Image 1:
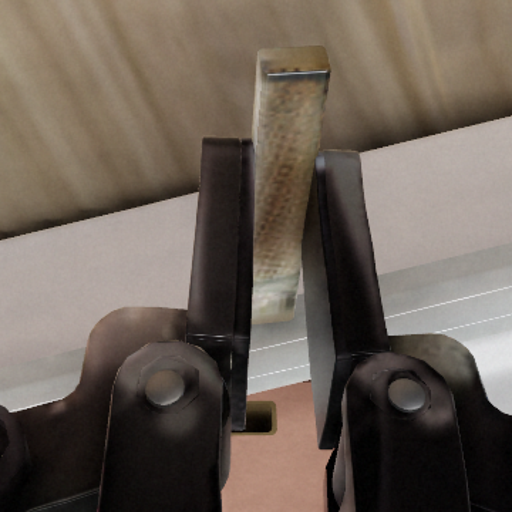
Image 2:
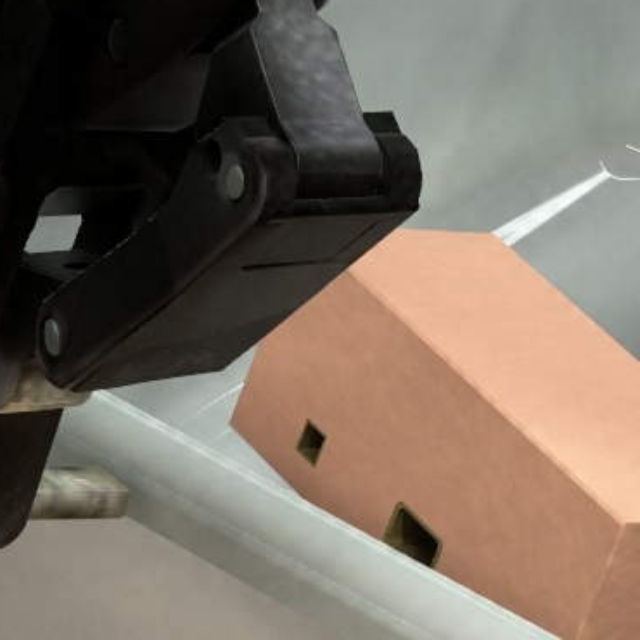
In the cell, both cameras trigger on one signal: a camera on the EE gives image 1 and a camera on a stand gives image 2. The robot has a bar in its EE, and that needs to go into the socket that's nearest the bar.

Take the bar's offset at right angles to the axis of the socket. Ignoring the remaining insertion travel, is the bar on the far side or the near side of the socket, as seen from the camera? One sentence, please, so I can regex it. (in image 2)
It is on the near side.

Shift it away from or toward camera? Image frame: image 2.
Away

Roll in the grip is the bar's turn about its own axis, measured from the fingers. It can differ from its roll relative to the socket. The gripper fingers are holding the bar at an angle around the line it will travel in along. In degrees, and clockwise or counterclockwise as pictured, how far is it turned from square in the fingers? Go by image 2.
9 degrees, counterclockwise

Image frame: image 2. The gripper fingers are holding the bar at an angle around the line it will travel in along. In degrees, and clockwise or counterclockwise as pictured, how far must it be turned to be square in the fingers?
9 degrees, clockwise

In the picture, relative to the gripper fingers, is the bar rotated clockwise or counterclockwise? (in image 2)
It's rotated counterclockwise.

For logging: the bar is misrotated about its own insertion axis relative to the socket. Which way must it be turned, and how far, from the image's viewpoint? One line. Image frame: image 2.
clockwise 7 degrees

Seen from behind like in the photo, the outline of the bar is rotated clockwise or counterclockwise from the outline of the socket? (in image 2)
counterclockwise

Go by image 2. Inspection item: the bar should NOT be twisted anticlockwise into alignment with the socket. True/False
True

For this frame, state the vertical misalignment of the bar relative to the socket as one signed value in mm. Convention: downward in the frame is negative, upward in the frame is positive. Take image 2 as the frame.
+7.9 mm

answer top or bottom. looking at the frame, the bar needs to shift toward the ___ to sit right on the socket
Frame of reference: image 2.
bottom

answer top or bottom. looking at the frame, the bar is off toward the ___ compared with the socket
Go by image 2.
top
